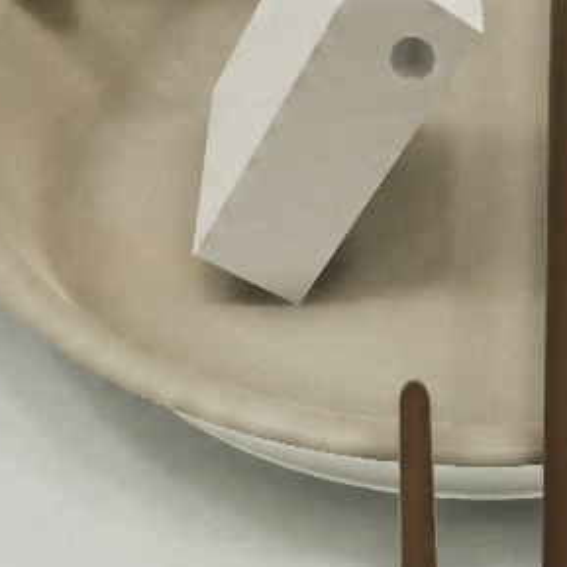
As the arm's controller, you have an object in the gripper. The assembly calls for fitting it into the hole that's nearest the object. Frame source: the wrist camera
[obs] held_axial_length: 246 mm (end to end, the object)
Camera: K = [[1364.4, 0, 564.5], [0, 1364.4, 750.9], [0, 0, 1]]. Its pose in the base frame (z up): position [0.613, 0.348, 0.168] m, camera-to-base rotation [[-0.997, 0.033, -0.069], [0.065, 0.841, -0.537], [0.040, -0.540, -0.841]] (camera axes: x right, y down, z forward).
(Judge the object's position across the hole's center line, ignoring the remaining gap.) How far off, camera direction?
5 mm too far from the camera.
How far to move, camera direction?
5 mm toward the camera.
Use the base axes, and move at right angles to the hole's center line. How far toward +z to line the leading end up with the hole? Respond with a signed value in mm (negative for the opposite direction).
+5
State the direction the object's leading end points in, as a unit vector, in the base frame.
[0.01, -0.97, 0.23]
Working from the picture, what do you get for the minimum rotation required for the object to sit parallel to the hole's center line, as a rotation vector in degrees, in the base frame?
[13, 0, 0]
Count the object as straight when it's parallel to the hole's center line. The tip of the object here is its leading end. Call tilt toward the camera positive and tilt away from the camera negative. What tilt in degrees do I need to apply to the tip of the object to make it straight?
-13.4°
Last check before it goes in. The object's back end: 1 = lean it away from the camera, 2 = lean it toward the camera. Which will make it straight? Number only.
2
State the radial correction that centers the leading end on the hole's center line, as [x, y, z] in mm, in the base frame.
[-0.4, 0.0, 4.7]
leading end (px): [414, 386]
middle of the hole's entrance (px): [412, 59]
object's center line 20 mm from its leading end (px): [417, 522]
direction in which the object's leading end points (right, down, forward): [-0.06, -0.94, 0.33]
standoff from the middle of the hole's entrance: 67 mm
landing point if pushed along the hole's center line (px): [411, 88]
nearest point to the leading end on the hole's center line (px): [415, 358]
